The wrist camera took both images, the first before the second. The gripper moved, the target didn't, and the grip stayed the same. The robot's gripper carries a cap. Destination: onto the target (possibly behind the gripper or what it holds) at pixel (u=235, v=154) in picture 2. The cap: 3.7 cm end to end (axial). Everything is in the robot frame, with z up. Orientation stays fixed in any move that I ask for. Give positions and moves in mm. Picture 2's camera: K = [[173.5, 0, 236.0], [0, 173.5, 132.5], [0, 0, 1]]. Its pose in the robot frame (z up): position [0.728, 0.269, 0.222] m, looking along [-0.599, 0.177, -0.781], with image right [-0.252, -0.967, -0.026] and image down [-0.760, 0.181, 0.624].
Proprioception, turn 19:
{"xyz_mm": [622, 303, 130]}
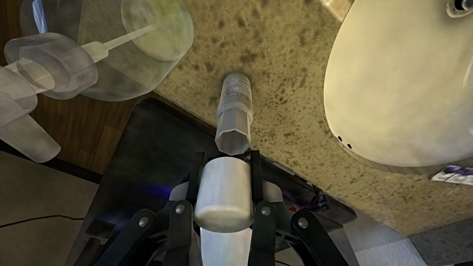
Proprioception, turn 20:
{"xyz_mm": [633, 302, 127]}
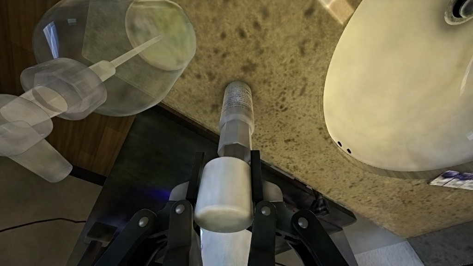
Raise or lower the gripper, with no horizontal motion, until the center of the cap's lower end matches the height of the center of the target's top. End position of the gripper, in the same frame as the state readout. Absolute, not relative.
[633, 302, 105]
